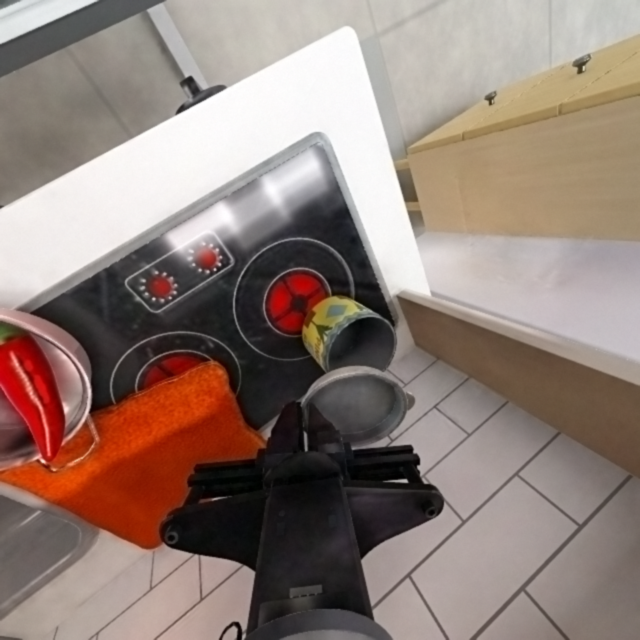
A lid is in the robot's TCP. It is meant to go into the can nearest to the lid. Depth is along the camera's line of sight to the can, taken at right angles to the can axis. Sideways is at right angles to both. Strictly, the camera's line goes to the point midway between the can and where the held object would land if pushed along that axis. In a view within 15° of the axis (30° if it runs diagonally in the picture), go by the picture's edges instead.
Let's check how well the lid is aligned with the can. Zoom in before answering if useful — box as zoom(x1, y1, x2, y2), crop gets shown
zoom(160, 240, 440, 520)
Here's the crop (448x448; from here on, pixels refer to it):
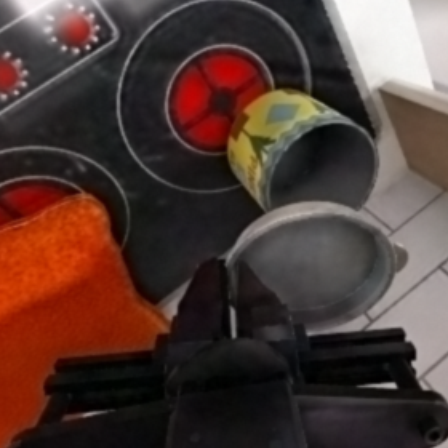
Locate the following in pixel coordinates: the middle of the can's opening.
[325, 180]
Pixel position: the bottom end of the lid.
[305, 258]
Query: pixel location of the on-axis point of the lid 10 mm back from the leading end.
[310, 279]
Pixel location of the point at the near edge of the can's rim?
[291, 144]
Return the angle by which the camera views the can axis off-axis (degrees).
43 degrees
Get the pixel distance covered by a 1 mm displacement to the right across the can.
2.1
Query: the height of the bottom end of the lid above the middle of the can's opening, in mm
37.4 mm
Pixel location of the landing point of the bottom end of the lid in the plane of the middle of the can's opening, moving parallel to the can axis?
[265, 210]
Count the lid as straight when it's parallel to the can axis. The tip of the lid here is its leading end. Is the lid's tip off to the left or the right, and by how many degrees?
The right, 20°
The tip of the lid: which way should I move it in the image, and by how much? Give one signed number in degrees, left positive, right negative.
20°
